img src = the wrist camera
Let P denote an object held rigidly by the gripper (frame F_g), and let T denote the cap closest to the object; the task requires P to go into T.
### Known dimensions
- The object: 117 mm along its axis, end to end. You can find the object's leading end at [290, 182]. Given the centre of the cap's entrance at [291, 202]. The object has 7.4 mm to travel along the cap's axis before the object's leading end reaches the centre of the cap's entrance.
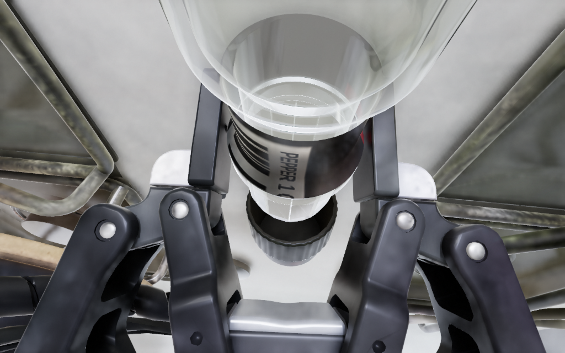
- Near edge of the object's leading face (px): [288, 222]
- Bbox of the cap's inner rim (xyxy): [250, 168, 332, 241]
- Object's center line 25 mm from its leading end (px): [293, 158]
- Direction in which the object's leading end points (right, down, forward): [-0.01, 0.39, 0.92]
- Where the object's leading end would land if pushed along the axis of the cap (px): [290, 191]
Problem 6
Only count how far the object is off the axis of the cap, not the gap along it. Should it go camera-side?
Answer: Yes.
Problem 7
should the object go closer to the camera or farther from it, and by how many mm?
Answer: closer to the camera, 5.7 mm
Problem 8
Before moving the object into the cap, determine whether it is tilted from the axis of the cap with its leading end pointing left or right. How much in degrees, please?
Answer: 1° left
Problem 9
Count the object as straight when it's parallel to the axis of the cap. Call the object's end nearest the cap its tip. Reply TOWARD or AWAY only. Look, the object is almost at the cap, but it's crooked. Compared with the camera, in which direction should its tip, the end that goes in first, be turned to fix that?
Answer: TOWARD
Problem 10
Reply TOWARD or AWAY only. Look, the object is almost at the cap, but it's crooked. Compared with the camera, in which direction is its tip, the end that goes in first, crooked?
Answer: AWAY
